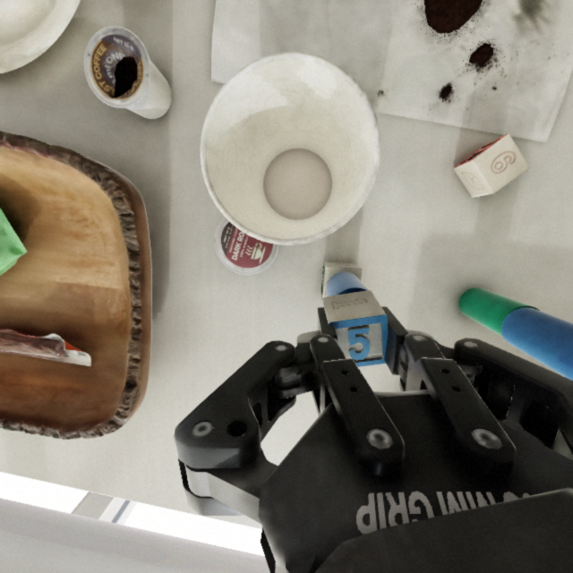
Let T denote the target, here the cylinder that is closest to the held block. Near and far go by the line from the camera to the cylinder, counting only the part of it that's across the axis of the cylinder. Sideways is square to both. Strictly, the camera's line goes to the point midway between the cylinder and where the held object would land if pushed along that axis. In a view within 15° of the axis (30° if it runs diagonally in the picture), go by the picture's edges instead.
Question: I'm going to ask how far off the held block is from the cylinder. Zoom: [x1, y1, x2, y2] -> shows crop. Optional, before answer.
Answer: [290, 260, 400, 370]
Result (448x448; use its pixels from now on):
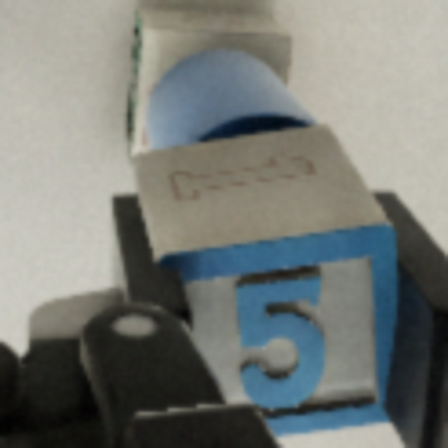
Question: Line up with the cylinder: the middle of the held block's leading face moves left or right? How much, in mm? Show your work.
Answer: Leading end at (239, 227), cylinder at (263, 206)
Gap along the axis ≈ 5.2 mm
Pushed straight on, it lands at (234, 216)
Its miss has a component of 30.3 px left
Scale that way ≈ 6.57 px/mm
Offset = 30.3 / 6.57 = 4.6 mm
=> Right, 4.6 mm
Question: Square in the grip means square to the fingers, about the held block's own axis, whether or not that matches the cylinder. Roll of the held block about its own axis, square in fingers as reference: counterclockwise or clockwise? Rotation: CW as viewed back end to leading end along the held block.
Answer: Counterclockwise
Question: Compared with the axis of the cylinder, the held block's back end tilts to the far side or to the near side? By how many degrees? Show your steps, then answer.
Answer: If it were straight, the held block would be seen about 19° from end-on
It's seen about 30° from end-on
Its back end leans 30 - 19 = 11° to the far side, so its leading end points to the near side
=> Far side, 11 degrees
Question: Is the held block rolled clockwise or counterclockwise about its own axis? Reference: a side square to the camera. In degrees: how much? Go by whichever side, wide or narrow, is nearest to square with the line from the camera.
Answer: Clockwise, 13 degrees
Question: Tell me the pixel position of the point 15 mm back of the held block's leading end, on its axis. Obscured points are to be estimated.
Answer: (259, 279)
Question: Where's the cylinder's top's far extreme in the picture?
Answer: (302, 288)
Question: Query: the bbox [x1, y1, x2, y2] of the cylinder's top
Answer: [168, 114, 360, 294]
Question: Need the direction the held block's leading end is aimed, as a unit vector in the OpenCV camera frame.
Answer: [0.02, -0.38, 0.92]
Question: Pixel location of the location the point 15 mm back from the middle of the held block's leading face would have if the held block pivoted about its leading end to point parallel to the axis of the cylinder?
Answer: (253, 260)
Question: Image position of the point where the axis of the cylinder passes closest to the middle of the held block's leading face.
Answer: (268, 217)
